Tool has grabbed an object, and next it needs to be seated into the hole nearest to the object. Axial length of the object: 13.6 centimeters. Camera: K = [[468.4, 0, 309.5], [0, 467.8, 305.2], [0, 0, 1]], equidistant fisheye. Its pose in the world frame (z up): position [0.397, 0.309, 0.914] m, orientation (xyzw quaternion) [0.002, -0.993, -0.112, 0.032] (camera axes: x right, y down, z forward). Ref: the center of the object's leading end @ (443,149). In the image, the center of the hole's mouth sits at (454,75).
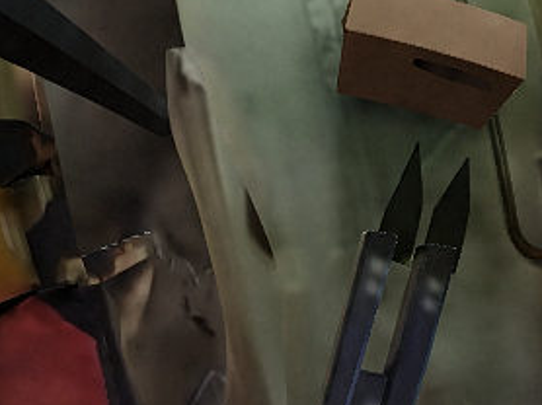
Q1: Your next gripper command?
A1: Tilt the object's back end 4° to the right and 6° toward the viewer, pivoting on its leading end. Shift the object 7.3 mm away from the viewer. Then guide it straight in.
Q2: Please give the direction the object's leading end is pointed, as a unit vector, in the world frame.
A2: [-0.26, -0.95, -0.15]
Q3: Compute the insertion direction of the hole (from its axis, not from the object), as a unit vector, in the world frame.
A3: [-0.22, -0.94, -0.27]
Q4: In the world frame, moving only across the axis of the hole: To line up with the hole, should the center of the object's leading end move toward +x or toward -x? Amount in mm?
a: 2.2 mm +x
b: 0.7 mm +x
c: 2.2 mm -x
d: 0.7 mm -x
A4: c
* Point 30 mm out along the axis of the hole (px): (443,158)
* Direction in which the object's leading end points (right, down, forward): [0.26, -0.97, -0.05]
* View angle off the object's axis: 70°
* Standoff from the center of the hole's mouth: 30.4 mm
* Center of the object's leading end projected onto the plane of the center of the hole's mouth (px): (455,61)
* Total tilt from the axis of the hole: 7°
